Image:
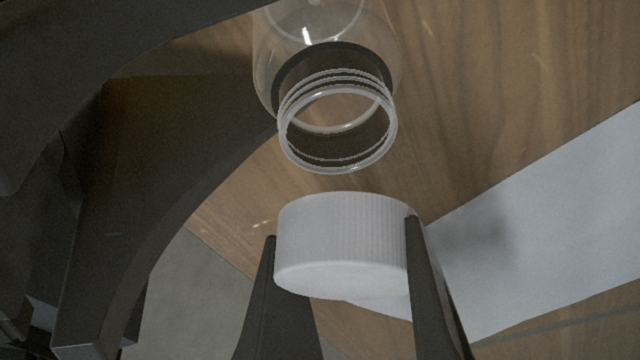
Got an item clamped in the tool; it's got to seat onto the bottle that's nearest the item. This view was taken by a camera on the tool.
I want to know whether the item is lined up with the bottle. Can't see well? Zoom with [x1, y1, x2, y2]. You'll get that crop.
[210, 30, 530, 350]
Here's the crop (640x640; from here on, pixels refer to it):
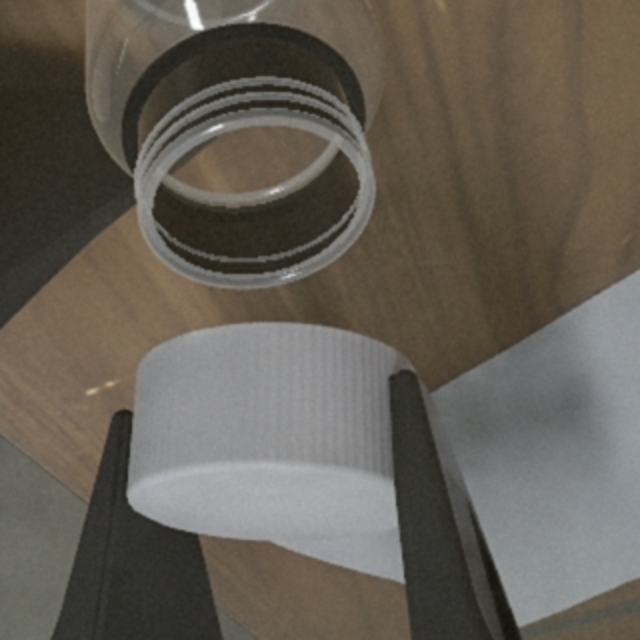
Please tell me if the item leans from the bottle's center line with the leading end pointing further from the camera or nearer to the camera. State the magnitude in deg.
13 deg nearer
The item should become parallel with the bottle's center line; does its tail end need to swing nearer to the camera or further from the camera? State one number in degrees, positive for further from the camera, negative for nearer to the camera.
-13
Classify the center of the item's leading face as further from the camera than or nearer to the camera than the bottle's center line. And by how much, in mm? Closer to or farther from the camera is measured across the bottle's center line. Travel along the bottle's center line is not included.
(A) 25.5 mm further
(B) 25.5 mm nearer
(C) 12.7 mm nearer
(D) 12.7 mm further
D
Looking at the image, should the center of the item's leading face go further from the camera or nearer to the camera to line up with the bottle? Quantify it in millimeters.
12.7 mm nearer
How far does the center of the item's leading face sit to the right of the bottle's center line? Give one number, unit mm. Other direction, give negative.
-2.1
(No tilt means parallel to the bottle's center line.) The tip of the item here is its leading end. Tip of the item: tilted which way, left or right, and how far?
9° to the right
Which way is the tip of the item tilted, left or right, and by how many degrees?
Right, 9 degrees
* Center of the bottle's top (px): [257, 212]
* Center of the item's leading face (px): [267, 375]
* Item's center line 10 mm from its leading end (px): [266, 447]
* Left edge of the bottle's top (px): [138, 232]
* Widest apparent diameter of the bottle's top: 240 px
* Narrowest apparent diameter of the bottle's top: 174 px
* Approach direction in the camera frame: [-0.09, -0.75, 0.65]
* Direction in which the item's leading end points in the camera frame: [0.04, -0.89, 0.45]
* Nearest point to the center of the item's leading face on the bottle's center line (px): [274, 313]
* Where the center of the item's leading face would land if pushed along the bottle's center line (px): [252, 276]
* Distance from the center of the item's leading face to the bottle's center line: 12.9 mm
